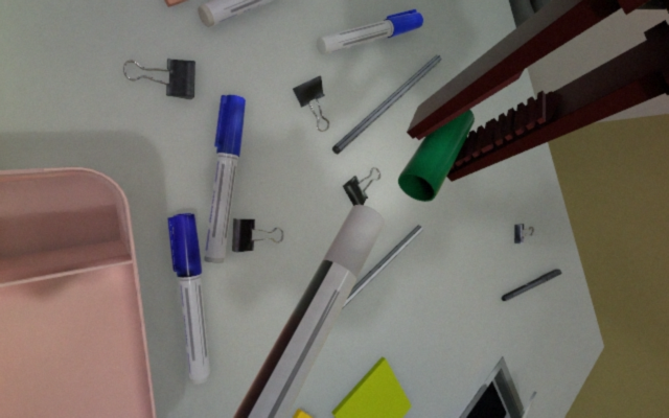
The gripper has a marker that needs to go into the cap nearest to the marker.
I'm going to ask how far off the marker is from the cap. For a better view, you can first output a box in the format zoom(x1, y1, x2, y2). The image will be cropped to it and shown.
zoom(270, 140, 490, 360)
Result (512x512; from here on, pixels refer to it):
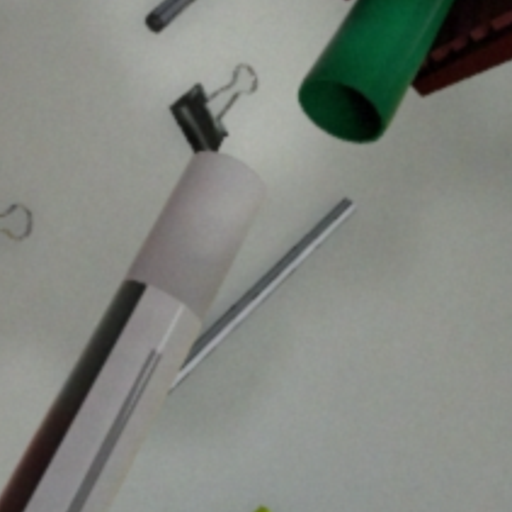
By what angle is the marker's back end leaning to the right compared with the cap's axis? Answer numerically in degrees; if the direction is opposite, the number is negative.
+4
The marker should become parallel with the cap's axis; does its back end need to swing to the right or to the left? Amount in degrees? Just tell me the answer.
left, 4°
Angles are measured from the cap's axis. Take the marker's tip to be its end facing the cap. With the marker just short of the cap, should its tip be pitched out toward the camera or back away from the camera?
Back away from the camera
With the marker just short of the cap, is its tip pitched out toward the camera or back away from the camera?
Out toward the camera
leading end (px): [230, 174]
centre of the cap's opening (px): [340, 111]
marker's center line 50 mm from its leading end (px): [71, 470]
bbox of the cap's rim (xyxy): [302, 80, 381, 140]
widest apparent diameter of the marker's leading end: 85 px
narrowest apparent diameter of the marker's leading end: 37 px
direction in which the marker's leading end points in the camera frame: [0.46, -0.79, 0.40]
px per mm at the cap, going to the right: 6.1
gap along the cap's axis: 21 mm
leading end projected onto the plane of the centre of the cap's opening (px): [290, 79]
